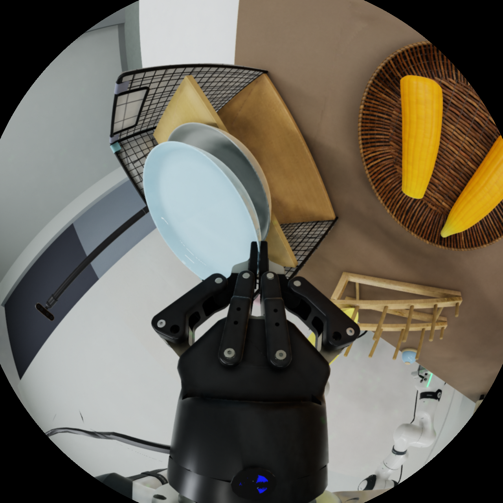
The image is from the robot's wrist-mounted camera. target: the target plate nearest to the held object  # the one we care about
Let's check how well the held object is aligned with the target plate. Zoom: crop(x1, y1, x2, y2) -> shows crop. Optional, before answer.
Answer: crop(120, 70, 360, 310)
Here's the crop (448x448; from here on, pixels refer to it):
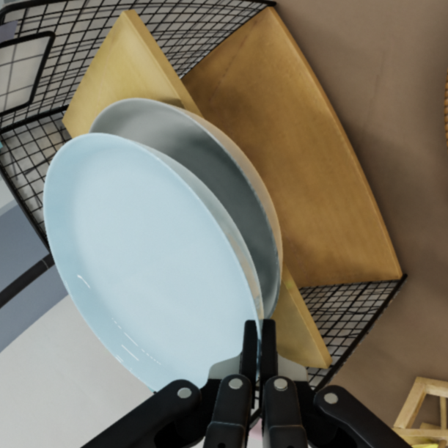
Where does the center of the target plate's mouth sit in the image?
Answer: (163, 231)
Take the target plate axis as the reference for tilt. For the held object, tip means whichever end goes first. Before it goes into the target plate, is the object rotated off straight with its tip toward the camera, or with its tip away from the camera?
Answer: It's rotated with its tip away from the camera.
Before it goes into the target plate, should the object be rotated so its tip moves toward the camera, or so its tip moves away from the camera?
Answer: It should be rotated so its tip moves toward the camera.
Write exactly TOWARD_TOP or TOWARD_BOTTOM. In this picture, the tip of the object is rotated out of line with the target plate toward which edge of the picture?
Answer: TOWARD_BOTTOM
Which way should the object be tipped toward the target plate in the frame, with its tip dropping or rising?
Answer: rising
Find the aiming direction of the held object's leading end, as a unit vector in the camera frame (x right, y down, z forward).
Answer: [0.56, -0.57, 0.60]
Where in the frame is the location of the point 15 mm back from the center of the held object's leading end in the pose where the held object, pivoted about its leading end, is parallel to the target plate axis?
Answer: (135, 286)
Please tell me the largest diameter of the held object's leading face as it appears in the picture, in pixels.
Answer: 255
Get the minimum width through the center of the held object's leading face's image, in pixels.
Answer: 148
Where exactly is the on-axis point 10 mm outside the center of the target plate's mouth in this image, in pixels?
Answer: (152, 239)
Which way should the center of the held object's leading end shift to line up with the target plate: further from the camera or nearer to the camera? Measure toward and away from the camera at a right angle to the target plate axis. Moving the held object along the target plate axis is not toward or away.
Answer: further
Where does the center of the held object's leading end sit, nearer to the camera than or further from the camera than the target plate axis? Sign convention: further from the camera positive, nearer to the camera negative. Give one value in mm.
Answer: -9
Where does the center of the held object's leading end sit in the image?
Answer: (153, 272)
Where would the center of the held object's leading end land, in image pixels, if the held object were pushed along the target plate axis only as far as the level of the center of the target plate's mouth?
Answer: (184, 249)
